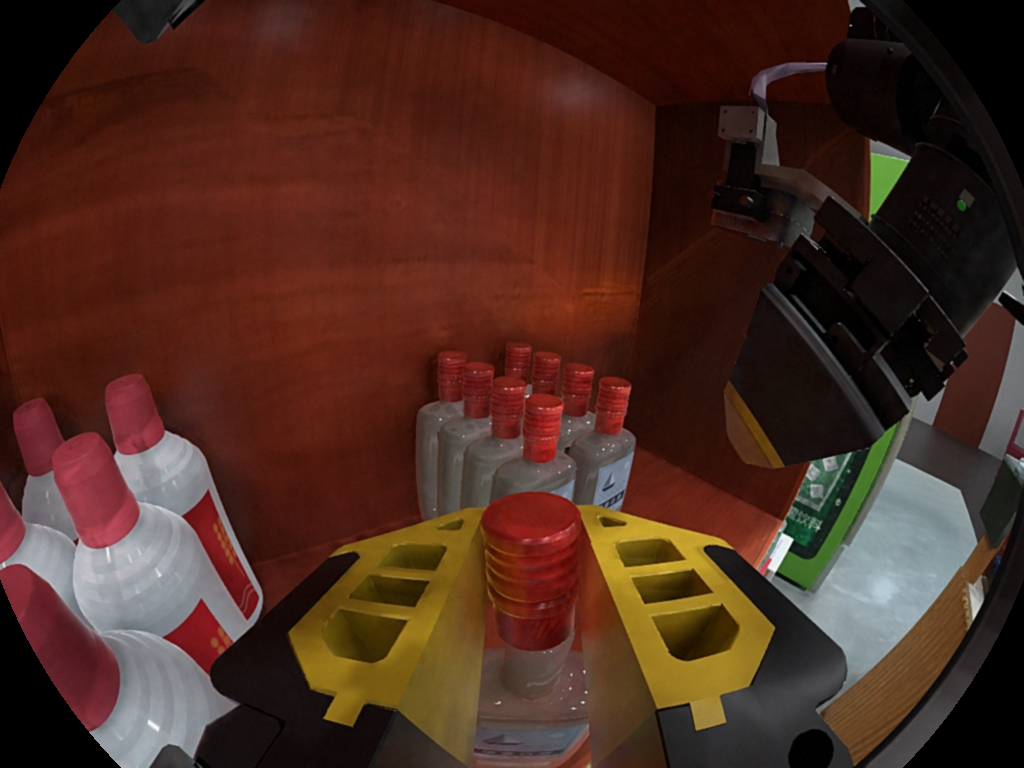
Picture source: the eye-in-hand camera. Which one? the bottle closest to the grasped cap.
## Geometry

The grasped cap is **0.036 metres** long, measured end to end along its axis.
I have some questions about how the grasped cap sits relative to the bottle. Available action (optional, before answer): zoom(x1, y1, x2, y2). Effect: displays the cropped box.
zoom(400, 480, 660, 740)
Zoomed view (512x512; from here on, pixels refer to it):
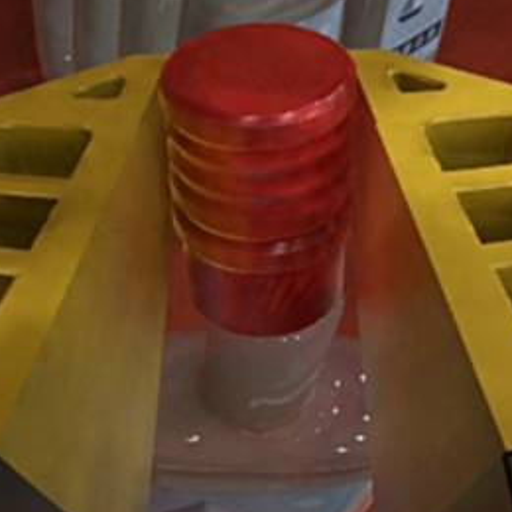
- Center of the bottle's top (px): (278, 296)
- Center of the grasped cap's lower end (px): (265, 283)
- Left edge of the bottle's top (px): (214, 283)
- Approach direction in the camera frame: [-0.07, 0.93, 0.36]
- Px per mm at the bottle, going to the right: 7.1
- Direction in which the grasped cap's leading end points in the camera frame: [0.05, 0.98, 0.19]
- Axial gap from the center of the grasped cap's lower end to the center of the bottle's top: 3.6 mm
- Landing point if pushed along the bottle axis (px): (262, 296)
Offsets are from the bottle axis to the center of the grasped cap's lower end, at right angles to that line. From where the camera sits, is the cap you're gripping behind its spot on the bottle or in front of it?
In front
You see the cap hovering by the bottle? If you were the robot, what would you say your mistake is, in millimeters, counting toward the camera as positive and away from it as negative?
+0.7 mm
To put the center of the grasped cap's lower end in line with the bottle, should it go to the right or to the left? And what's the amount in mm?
2.2 mm right
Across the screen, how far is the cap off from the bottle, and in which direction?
2.2 mm to the left
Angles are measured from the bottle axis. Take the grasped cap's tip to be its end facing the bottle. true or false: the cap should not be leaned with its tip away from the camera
false
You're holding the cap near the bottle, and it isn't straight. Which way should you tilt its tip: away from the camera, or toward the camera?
away
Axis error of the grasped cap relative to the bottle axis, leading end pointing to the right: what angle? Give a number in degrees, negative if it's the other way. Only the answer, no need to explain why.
+9.0
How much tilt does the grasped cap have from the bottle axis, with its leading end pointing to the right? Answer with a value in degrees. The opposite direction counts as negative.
+9.0
